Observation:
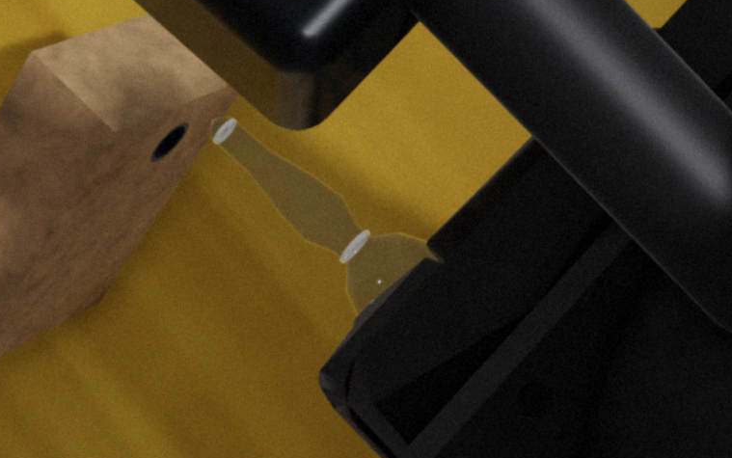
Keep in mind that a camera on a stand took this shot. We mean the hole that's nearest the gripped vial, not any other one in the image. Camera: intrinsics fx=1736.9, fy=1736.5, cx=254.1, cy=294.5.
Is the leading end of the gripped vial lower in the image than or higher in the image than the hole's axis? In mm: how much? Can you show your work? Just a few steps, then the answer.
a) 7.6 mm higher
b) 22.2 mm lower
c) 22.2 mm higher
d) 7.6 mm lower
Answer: Leading end at (211,119), hole at (169,142)
Gap along the axis ≈ 4.2 mm
Pushed straight in, it lands at (194,102)
Its miss has a component of 45.4 px up in the image
Scale that way ≈ 5.98 px/mm
Offset = 45.4 / 5.98 = 7.6 mm
Answer: a

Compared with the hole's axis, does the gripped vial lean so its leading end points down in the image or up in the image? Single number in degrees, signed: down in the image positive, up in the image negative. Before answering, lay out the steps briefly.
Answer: Leading end at (211,119)
30 mm back along its center line: (345,238)
If it were straight, that would be at (341,242)
The difference has a component of 5.8 px up in the image
At about 6.18 px/mm, that's 5.8 / 6.18 = 0.9 mm
Its rear end leans asin(0.9 / 30) = 2° that way, so its leading end points down in the image
Answer: +2

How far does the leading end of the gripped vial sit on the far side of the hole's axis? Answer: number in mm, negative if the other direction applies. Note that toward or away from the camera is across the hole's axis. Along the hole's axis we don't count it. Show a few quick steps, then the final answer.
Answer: Leading end at (211,119), hole at (169,142)
Gap along the axis ≈ 4.2 mm
Pushed straight in, it lands at (194,102)
Its miss has a component of 9.4 px towards the camera
Scale that way ≈ 1.67 px/mm
Offset = 9.4 / 1.67 = 5.6 mm
Answer: -5.6

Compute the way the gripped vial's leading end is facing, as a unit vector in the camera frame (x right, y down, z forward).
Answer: [-0.73, -0.66, 0.19]

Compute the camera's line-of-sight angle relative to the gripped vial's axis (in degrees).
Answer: 74 degrees
